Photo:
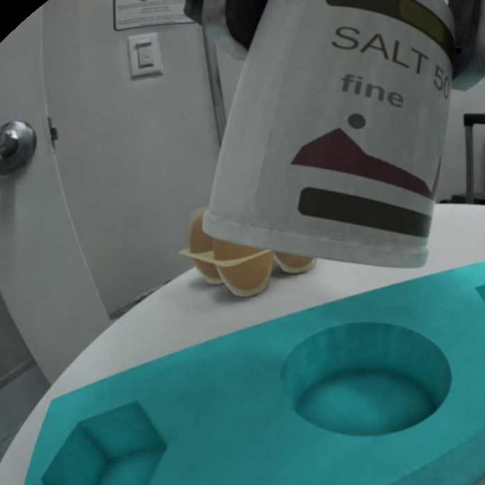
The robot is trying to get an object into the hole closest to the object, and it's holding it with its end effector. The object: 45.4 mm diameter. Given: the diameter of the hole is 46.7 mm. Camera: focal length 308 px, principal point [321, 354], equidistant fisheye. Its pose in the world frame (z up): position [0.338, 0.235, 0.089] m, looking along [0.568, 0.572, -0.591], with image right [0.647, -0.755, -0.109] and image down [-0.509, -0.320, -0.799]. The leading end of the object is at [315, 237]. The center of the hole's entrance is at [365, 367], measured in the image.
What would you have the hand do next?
Swing the object's rear end 16° to the left and 9° nearer to the camera, pivoting on its leading end. Shift the object 9.1 mm to the right and 2.4 mm further from the camera. Then slide it straight in.

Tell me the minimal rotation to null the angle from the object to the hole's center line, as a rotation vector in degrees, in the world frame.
[-7, -16, 0]

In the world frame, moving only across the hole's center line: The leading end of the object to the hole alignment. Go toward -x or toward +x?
+x

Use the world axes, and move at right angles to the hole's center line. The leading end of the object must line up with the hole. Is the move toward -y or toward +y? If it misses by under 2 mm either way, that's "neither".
-y

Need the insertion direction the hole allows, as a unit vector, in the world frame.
[0.00, 0.00, -1.00]
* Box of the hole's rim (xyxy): [280, 322, 451, 436]
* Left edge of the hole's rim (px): [279, 372]
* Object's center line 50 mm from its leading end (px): [356, 23]
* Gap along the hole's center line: 36.4 mm
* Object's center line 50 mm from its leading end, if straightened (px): [284, 6]
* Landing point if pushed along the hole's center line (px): [331, 375]
